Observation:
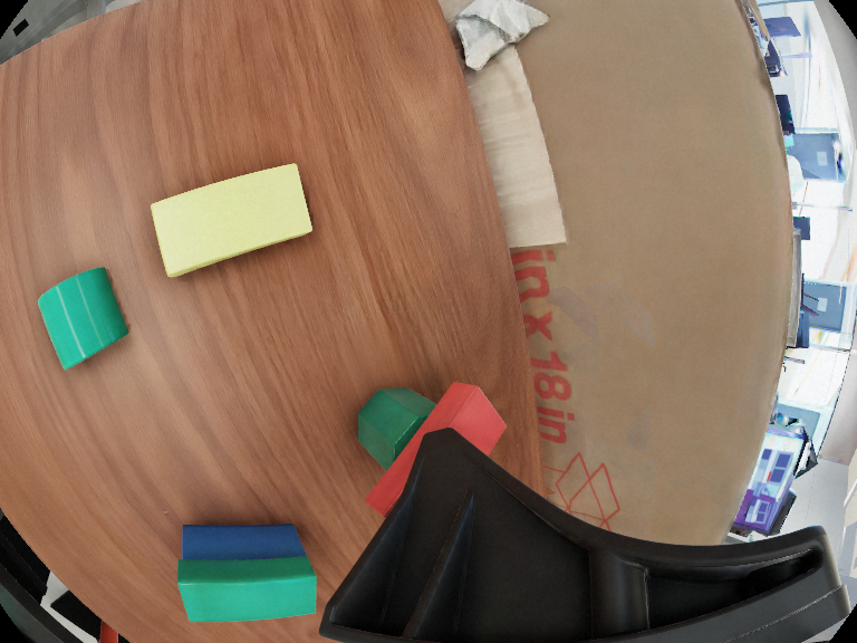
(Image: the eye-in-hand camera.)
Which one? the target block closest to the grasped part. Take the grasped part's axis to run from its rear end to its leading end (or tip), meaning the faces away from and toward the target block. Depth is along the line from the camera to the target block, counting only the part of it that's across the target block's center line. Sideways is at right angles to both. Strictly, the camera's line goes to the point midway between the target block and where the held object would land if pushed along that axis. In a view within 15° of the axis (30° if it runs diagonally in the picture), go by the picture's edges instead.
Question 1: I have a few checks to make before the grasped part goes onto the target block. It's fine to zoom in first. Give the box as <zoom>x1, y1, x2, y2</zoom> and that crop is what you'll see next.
<zoom>340, 340, 540, 540</zoom>
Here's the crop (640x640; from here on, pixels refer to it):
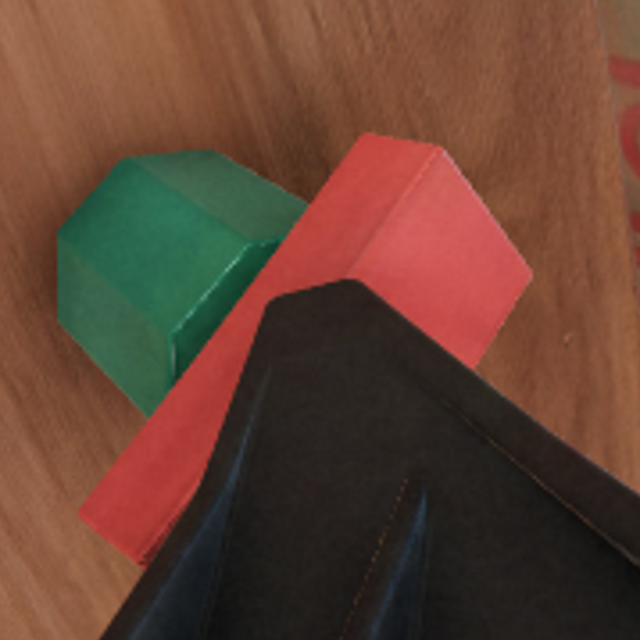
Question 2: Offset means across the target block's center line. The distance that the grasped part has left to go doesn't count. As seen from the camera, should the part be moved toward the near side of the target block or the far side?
far
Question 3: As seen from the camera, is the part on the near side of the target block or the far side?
near
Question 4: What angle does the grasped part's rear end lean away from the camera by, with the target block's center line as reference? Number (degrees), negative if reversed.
0.3
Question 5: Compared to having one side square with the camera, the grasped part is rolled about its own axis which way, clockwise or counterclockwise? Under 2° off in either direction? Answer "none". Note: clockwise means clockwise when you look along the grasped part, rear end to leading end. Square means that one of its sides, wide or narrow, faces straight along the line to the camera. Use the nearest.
clockwise
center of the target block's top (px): [292, 362]
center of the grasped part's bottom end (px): [286, 374]
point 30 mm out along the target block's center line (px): [431, 465]
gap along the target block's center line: 6.9 mm
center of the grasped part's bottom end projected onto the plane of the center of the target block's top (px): [258, 353]
